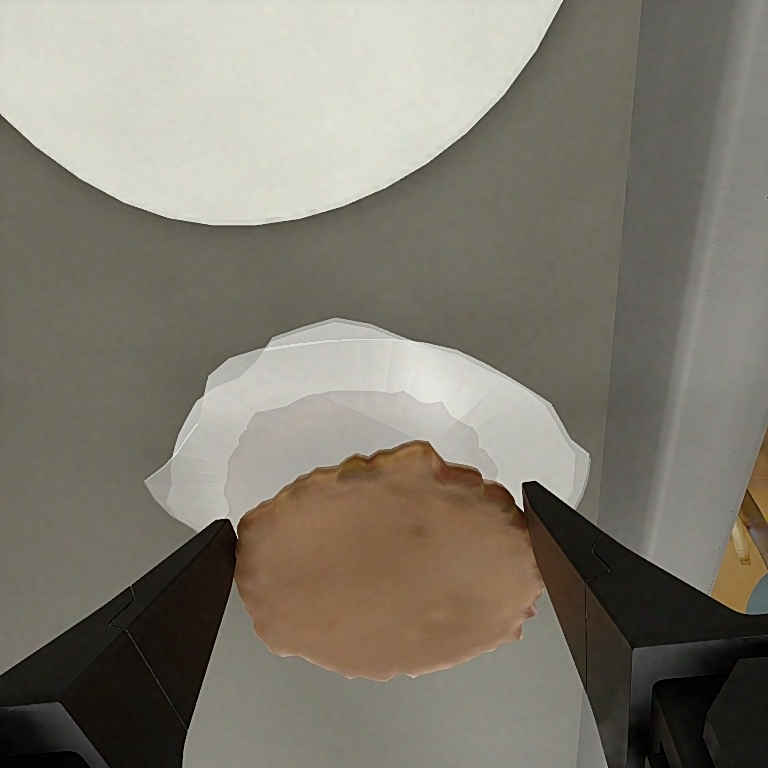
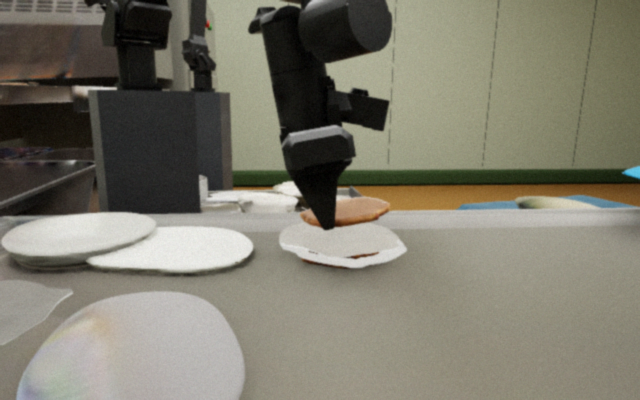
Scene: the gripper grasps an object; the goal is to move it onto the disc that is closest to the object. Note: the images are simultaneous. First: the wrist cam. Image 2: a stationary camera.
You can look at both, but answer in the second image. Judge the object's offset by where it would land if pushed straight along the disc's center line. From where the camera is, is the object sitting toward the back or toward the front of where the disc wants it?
back

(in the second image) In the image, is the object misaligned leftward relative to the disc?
No

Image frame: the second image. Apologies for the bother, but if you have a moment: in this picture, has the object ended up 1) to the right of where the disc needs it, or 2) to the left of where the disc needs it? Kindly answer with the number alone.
1

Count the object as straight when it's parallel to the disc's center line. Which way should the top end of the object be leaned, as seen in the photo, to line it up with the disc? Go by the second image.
Right

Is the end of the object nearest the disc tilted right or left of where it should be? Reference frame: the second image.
right
